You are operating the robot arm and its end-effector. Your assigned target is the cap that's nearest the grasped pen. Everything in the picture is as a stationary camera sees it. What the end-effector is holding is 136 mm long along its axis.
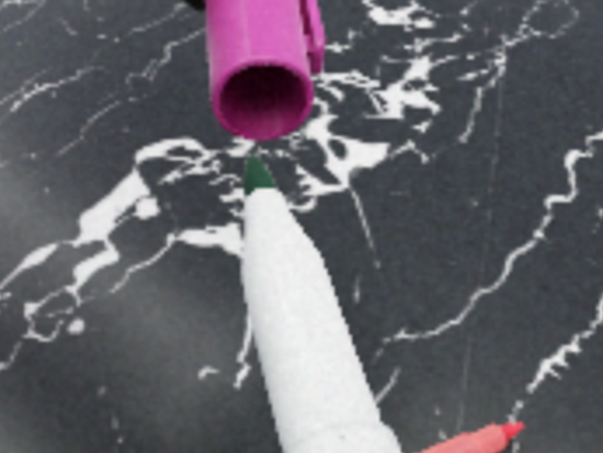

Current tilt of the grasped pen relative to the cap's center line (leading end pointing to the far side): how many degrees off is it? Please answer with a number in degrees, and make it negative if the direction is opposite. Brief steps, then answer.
If it were straight, the grasped pen would be seen about 40° from end-on
It's seen about 43° from end-on
Its rear end leans 43 - 40 = 3° to the far side, so its leading end points to the near side
Answer: -3
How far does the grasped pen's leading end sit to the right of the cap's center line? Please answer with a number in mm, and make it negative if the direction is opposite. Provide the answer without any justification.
-1.9
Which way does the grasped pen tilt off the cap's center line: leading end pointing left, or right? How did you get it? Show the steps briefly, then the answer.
Leading end at (252, 157)
30 mm back along its center line: (318, 392)
If it were straight, that would be at (286, 390)
The difference has a component of 31.3 px right
At about 11.73 px/mm, that's 31.3 / 11.73 = 2.7 mm
Its rear end leans asin(2.7 / 30) = 5° that way, so its leading end points left
Answer: Left
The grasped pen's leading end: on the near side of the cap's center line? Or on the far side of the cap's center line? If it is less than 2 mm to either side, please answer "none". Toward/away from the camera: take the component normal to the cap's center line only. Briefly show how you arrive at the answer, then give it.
Leading end at (252, 157), cap at (263, 101)
Gap along the axis ≈ 1.7 mm
Pushed straight in, it lands at (250, 147)
Its miss has a component of 44.0 px to the far side
Scale that way ≈ 7.43 px/mm
Offset = 44.0 / 7.43 = 5.9 mm
Answer: Far side
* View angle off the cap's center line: 37°
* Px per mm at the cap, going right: 9.5
